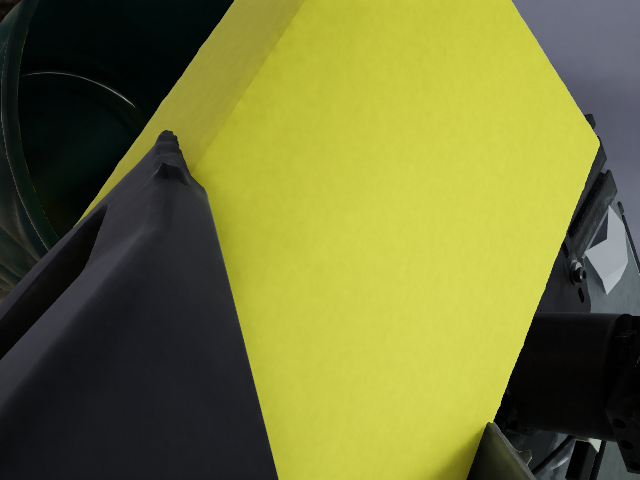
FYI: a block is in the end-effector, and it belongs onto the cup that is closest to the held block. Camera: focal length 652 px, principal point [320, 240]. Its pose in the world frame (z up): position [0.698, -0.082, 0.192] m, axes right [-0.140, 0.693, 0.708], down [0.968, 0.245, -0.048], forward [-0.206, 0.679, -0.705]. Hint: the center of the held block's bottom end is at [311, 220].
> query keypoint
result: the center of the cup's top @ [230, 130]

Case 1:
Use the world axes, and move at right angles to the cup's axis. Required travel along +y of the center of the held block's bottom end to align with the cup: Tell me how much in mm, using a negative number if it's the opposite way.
-5.2
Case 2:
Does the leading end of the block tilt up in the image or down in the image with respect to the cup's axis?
up
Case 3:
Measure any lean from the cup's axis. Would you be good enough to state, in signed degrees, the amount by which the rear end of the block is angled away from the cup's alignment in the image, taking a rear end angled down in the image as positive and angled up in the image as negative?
+2.4°
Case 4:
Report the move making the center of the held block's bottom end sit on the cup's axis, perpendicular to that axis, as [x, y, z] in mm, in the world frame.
[-19.4, -5.2, 0.0]
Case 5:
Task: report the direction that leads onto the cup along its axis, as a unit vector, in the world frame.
[0.00, 0.00, -1.00]
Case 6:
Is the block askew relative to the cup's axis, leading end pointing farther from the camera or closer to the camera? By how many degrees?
6.3 deg farther
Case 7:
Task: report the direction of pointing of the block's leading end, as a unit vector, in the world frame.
[-0.09, 0.08, -0.99]
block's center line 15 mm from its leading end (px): [369, 219]
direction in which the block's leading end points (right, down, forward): [-0.64, -0.02, 0.77]
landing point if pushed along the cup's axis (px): [234, 227]
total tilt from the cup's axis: 6.7 deg
